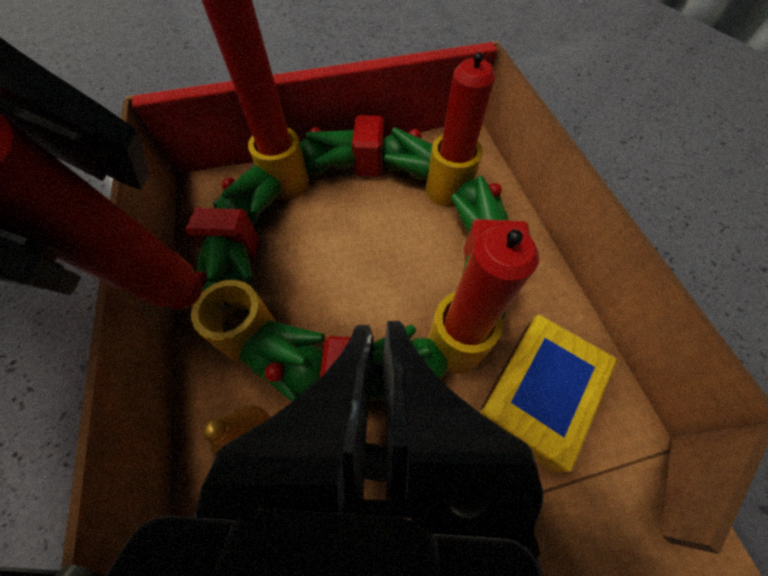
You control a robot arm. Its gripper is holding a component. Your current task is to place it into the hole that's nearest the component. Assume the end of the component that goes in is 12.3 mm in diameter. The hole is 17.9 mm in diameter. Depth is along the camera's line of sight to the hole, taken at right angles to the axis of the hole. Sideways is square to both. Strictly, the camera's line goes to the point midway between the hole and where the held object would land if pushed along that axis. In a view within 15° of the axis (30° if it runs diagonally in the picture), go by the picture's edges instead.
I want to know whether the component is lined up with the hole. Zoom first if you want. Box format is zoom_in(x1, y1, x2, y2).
zoom_in(90, 210, 310, 430)
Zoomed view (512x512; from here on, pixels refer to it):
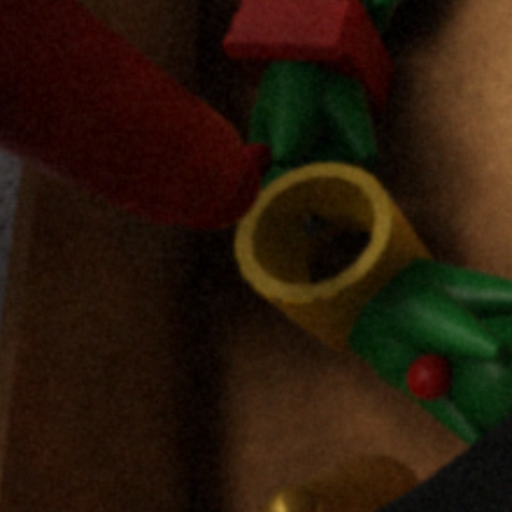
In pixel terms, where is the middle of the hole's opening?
(314, 228)
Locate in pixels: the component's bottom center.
(221, 191)
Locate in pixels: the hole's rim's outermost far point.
(278, 193)
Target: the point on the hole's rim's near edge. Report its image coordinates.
(351, 265)
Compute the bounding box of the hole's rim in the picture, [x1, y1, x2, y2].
[252, 176, 375, 284]
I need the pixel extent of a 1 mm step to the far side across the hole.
5.5
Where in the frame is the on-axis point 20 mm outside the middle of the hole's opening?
(255, 165)
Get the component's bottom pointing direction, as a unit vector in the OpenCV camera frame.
[-0.01, 0.33, 0.94]
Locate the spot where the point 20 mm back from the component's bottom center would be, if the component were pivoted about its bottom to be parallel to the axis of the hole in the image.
(139, 114)
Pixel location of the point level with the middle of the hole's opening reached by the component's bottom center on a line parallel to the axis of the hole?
(261, 228)
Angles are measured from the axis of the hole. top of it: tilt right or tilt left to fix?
right
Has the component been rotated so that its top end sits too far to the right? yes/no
no
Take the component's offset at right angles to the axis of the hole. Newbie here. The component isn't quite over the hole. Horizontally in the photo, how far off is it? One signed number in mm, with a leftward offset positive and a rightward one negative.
+5 mm
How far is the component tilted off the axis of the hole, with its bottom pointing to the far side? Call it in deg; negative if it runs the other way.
6.3
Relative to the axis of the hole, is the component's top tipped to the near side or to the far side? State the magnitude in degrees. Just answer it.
6.3° to the near side
